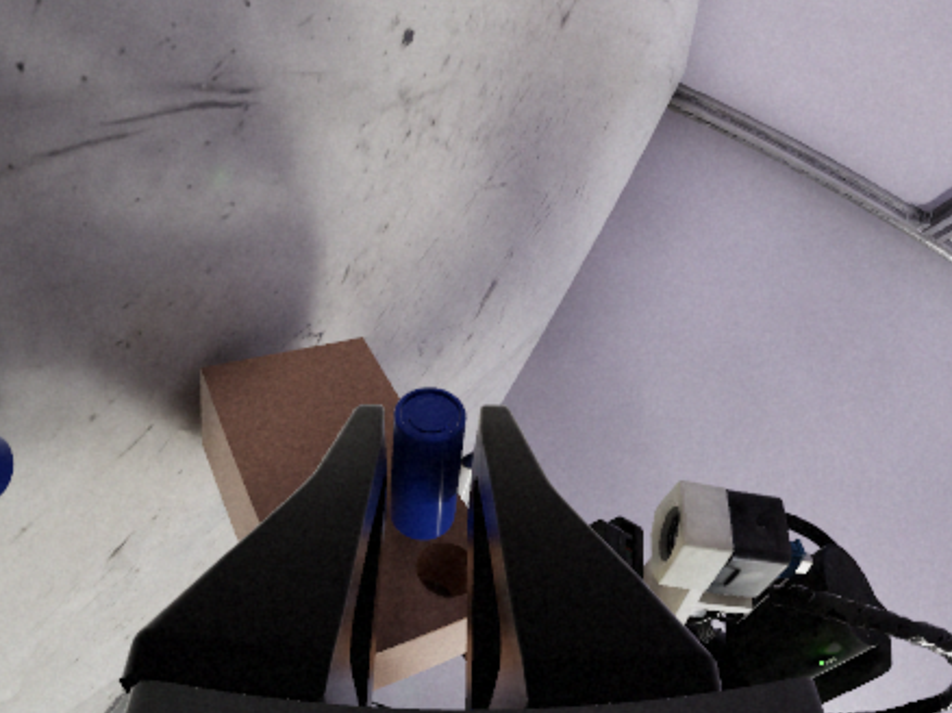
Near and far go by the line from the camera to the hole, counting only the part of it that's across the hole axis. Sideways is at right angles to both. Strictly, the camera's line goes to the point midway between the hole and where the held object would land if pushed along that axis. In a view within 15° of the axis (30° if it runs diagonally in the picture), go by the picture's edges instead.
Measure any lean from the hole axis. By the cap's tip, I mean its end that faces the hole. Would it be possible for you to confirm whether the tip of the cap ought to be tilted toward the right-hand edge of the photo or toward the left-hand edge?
It ought to be tilted toward the left-hand edge.
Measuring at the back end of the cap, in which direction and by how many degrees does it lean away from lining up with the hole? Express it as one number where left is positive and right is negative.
+9°
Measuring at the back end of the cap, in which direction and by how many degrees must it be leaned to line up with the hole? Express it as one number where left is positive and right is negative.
-9°
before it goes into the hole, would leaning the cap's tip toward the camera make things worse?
no
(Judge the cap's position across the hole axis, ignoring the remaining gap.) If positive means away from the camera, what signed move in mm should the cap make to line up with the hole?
-1 mm
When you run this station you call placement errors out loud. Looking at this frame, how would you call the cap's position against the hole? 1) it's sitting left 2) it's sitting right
1
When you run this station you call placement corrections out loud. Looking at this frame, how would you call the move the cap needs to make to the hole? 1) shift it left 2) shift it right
2
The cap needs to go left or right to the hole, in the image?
Right
